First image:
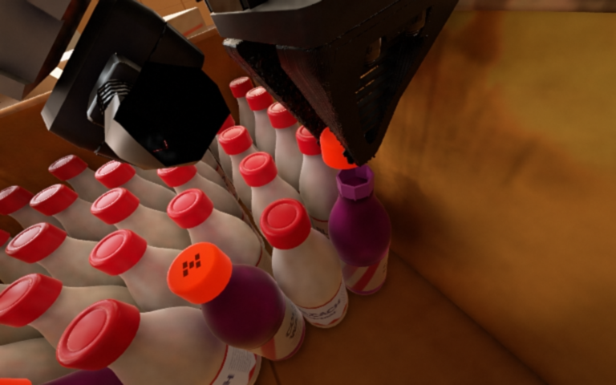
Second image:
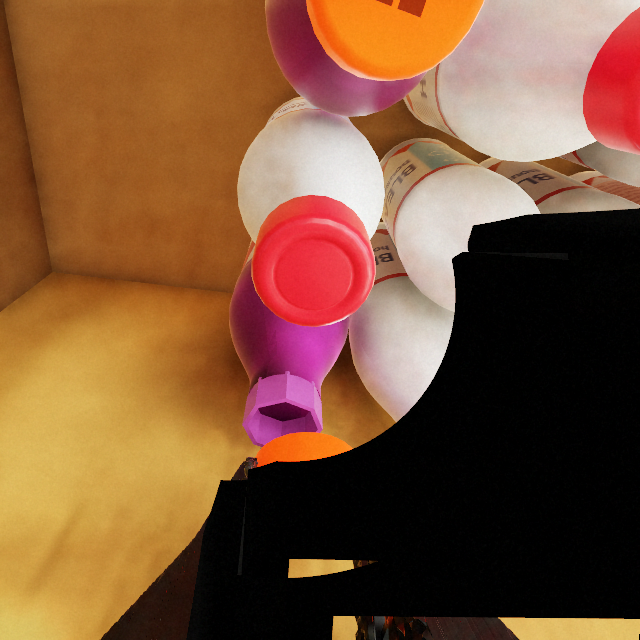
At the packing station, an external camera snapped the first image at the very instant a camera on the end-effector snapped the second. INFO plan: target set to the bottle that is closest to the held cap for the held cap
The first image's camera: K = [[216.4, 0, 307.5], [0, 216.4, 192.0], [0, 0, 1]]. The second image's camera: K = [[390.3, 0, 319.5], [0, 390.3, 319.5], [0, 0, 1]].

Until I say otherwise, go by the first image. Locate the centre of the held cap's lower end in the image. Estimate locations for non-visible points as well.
(345, 153)
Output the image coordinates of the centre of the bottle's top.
(354, 174)
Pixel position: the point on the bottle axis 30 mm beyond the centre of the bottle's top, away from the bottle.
(351, 136)
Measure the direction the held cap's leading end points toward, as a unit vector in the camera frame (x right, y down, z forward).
[0.20, 0.67, 0.71]
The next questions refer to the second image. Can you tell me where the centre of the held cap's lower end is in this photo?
(306, 467)
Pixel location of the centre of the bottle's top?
(282, 427)
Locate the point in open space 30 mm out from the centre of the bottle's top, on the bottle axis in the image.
(276, 521)
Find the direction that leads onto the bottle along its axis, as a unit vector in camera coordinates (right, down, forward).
[-0.03, -0.55, 0.84]
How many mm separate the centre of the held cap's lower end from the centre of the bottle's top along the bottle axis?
13.4 mm
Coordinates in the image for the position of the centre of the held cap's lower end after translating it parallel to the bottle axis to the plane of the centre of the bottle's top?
(306, 430)
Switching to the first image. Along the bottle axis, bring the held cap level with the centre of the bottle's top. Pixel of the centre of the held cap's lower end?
(347, 169)
